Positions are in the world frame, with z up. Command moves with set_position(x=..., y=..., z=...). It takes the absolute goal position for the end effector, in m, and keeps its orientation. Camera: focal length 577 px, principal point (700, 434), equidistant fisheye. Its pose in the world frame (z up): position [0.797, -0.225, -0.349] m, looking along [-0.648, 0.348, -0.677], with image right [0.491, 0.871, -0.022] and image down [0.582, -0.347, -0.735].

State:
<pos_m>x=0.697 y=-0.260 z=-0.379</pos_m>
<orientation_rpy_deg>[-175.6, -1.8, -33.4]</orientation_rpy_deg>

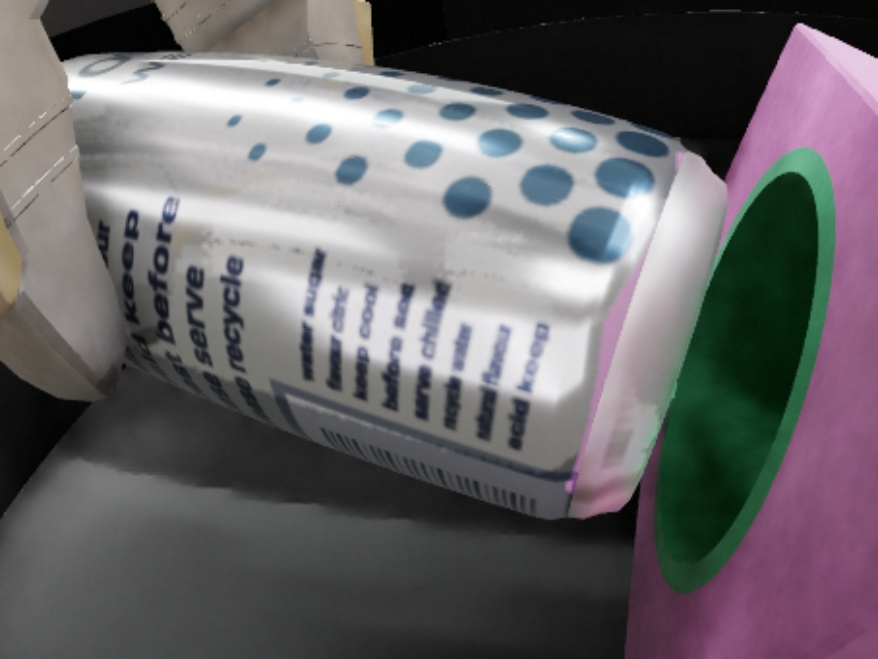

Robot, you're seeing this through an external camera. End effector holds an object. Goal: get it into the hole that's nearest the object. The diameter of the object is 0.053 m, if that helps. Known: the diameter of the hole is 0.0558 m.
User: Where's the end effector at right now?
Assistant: x=0.697 y=-0.260 z=-0.379
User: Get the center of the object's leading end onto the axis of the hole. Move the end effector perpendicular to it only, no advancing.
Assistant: set_position(x=0.696, y=-0.260, z=-0.380)
